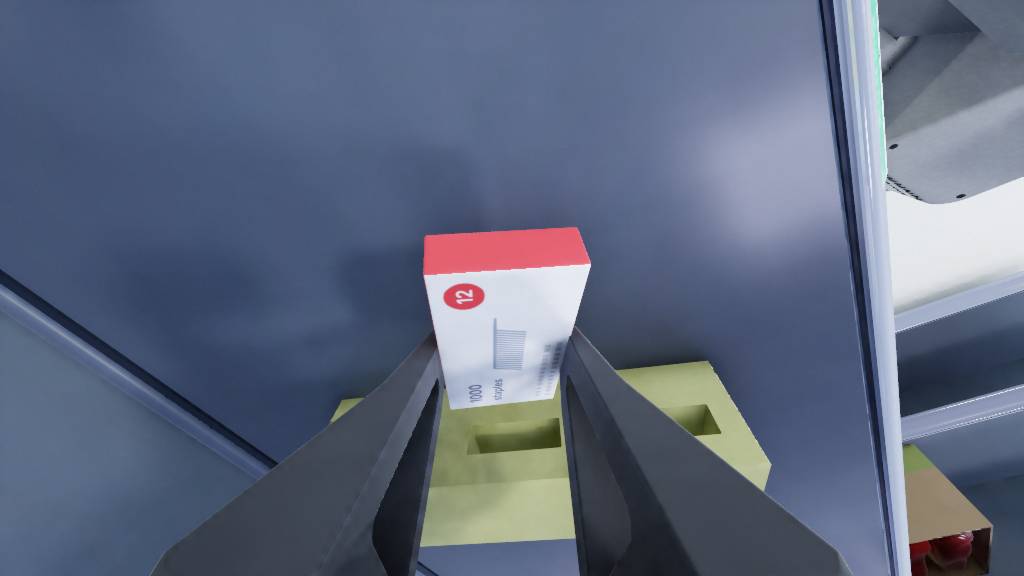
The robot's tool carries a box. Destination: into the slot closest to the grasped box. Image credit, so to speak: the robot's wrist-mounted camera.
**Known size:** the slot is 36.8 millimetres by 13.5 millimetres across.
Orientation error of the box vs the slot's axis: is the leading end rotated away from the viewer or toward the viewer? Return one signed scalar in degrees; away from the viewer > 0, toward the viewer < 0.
20
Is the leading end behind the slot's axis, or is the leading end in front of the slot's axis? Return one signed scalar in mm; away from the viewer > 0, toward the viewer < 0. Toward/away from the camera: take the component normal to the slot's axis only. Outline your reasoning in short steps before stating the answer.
Leading end at (500, 387), slot at (513, 435)
Gap along the axis ≈ 27.2 mm
Pushed straight in, it lands at (513, 436)
Its miss has a component of 0.5 px toward the viewer
Scale that way ≈ 2.12 px/mm
Offset = 0.5 / 2.12 = 0.2 mm
Answer: -0.2
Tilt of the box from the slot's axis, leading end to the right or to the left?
left
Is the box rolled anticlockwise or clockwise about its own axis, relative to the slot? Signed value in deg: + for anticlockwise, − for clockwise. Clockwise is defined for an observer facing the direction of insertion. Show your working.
Across its leading end, its midline runs from (449, 392) to (549, 382)
Matched to the slot, that would run from (449, 385) to (550, 388)
So it's rolled about 8° anticlockwise
Answer: 8
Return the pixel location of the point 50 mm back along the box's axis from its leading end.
(504, 298)
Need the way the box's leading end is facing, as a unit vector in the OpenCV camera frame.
[-0.04, 0.66, 0.75]
